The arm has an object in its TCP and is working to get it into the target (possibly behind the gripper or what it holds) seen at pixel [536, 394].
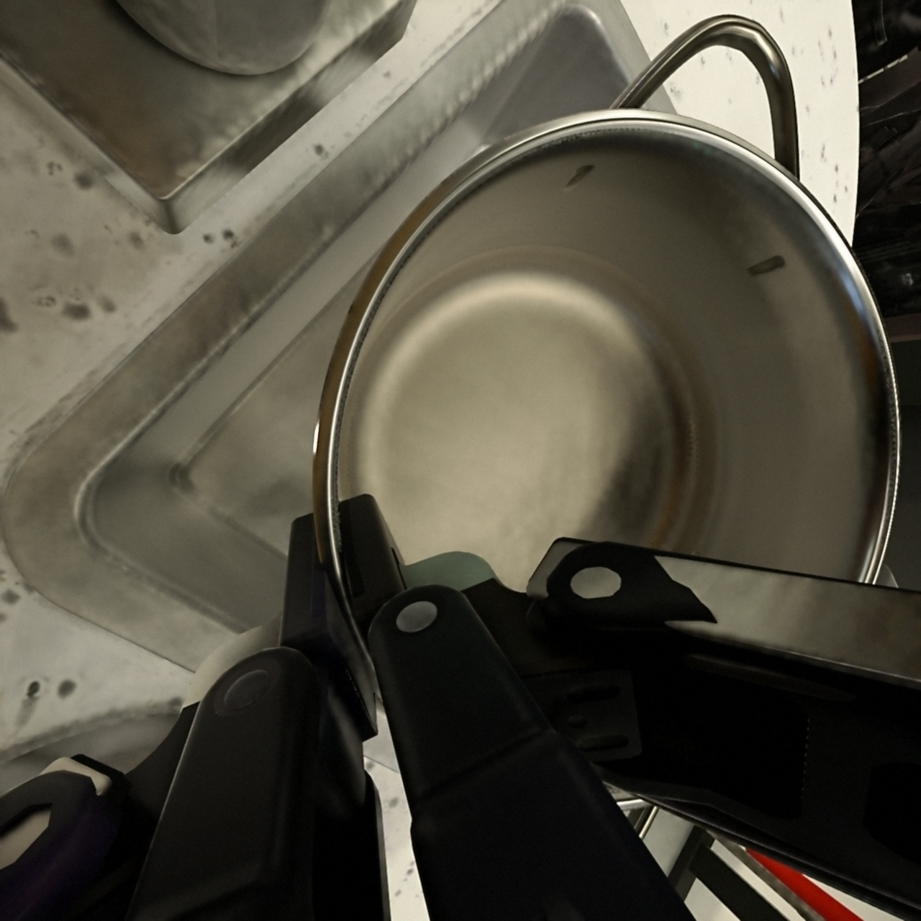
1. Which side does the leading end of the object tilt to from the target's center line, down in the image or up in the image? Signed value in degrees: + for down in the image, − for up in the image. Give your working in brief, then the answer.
Leading end at (528, 457)
50 mm back along its center line: (633, 472)
If it were straight, that would be at (662, 476)
The difference has a component of 4.2 px up in the image
At about 4.63 px/mm, that's 4.2 / 4.63 = 0.9 mm
Its back end leans asin(0.9 / 50) = 1° that way, so its leading end points down in the image
Answer: 1
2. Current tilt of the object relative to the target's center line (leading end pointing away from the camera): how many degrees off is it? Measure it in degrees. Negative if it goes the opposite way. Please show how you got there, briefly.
If it were straight, the object would be seen about 36° from end-on
It's seen about 26° from end-on
Its back end leans 36 - 26 = 10° closer to the camera, so its leading end points farther from the camera
Answer: 10
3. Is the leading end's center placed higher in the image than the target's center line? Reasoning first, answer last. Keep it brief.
Leading end at (528, 457), target at (536, 394)
Gap along the axis ≈ 14.1 mm
Pushed straight in, it lands at (504, 454)
Its miss has a component of 60.4 px down in the image
Scale that way ≈ 2.88 px/mm
Offset = 60.4 / 2.88 = 21.0 mm
Answer: no
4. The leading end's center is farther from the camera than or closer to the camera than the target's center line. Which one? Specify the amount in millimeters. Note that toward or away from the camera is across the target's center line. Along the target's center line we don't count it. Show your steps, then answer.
Leading end at (528, 457), target at (536, 394)
Gap along the axis ≈ 14.1 mm
Pushed straight in, it lands at (504, 454)
Its miss has a component of 29.3 px closer to the camera
Scale that way ≈ 2.39 px/mm
Offset = 29.3 / 2.39 = 12.3 mm
Answer: 12.3 mm closer
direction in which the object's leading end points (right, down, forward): [-0.30, -0.07, 0.95]
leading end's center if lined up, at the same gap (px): (562, 392)
